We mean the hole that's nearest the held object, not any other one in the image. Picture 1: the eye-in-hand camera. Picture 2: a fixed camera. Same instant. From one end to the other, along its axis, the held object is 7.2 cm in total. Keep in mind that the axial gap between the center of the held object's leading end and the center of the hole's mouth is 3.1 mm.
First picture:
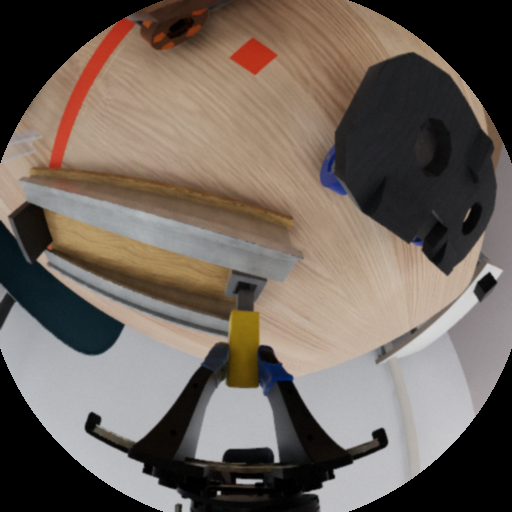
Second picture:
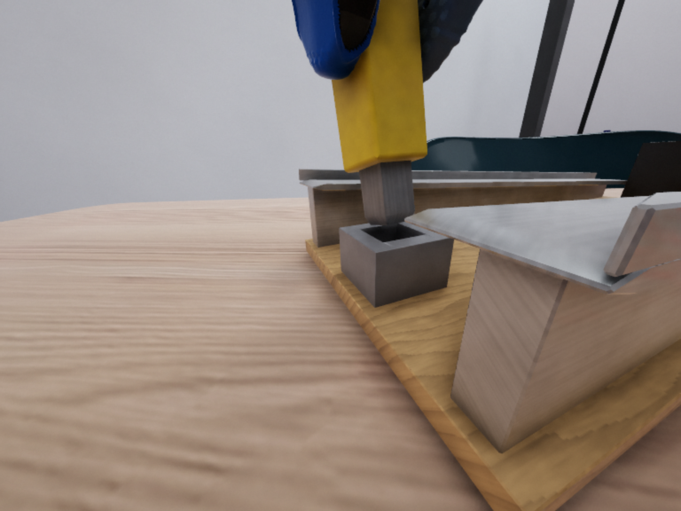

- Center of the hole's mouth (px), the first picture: x=244, y=289
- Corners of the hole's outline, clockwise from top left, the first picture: x=238, y=281, x=256, y=285, x=250, y=296, x=233, y=292
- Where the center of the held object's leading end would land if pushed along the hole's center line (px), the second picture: x=389, y=231
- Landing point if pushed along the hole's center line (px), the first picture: x=245, y=289
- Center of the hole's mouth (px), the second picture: x=391, y=231
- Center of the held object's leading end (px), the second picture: x=390, y=222
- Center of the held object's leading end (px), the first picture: x=245, y=292
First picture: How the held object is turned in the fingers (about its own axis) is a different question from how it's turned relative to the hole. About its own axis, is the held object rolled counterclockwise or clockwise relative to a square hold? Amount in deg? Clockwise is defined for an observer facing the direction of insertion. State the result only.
Clockwise, 5°
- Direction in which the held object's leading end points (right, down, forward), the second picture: [0.15, 0.97, 0.21]
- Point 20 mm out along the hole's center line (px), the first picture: x=244, y=310
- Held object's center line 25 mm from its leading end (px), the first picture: x=243, y=322
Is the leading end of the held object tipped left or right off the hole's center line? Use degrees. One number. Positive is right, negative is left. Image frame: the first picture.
+1
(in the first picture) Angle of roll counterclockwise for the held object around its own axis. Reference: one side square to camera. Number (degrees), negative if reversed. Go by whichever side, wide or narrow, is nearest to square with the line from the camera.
-8
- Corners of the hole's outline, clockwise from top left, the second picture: x=361, y=229, x=397, y=223, x=424, y=234, x=383, y=241
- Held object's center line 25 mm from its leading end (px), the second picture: x=381, y=143
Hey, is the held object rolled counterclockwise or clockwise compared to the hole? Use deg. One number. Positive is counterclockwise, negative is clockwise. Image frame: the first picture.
+7
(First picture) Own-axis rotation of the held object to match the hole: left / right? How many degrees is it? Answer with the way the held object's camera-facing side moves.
Right, 7°
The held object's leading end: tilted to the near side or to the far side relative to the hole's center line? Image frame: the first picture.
Near side
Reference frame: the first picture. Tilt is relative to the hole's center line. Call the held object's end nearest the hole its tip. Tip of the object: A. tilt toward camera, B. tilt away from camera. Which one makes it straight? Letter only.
B
